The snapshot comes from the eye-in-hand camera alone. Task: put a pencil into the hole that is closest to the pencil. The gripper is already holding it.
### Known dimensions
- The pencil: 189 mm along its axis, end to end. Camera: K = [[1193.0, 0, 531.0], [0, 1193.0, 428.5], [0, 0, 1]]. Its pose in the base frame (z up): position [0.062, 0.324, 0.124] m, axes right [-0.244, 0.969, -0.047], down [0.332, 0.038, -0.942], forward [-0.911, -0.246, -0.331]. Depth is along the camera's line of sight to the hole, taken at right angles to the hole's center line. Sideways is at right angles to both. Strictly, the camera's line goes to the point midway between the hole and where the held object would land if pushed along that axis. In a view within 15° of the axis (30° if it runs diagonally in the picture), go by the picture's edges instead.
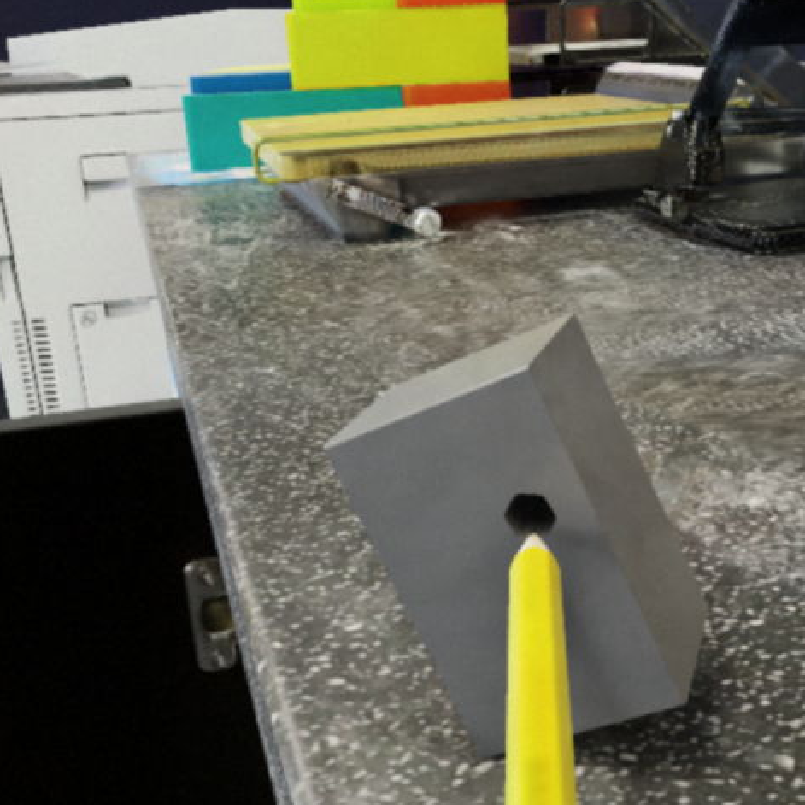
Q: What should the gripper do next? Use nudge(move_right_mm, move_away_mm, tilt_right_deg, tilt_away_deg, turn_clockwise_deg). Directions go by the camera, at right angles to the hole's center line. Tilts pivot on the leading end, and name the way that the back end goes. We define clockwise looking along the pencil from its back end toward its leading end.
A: nudge(-1.8, -1.8, -12, 9, 0)
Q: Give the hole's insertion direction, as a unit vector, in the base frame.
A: [-1.00, 0.00, 0.00]
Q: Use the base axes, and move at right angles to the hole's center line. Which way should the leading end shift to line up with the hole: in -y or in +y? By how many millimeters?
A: 0.6 mm -y
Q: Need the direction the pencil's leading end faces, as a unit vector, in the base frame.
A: [-0.97, -0.25, -0.02]
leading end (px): (533, 532)
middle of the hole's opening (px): (530, 516)
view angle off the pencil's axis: 23.0 degrees
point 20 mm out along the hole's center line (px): (496, 571)
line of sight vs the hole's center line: 27.9 degrees
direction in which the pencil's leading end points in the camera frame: [-0.01, -0.31, 0.95]
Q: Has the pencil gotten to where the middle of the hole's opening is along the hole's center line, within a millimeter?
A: yes
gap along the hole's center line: 0.5 mm
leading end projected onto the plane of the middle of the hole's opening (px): (534, 530)
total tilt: 14.8 degrees
